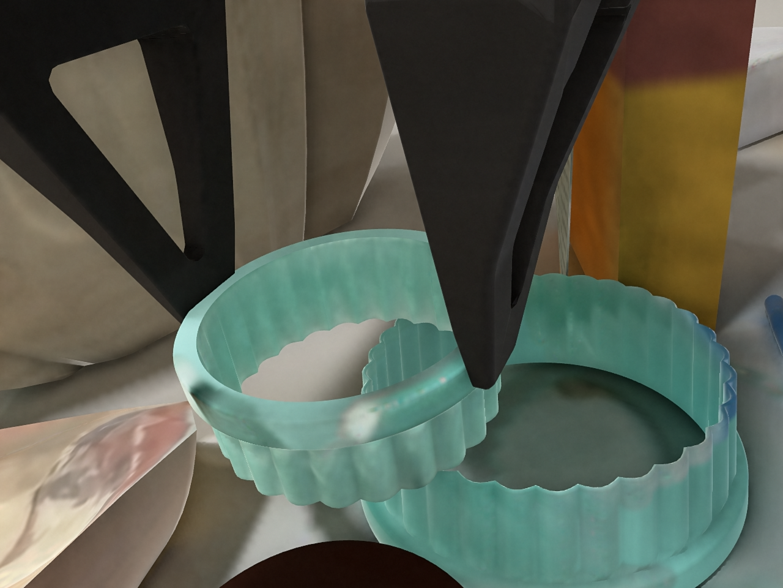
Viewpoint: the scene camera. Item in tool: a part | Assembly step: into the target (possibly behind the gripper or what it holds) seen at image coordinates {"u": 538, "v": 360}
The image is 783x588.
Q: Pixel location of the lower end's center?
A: (359, 396)
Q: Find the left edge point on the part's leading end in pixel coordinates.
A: (221, 412)
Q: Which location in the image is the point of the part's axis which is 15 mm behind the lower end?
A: (347, 342)
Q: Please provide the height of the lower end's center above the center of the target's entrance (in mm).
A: 1.6
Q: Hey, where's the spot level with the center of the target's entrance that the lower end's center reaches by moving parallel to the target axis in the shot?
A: (360, 402)
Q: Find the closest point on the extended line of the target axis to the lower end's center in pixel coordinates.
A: (538, 355)
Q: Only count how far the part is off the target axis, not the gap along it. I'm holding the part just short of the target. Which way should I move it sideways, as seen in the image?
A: Right.
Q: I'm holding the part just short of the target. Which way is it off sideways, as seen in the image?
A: Left.
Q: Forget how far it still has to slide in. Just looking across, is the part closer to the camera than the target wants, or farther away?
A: closer
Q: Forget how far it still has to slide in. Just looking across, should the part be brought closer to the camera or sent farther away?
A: farther away
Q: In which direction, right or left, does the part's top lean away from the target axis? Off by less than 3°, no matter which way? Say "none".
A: none
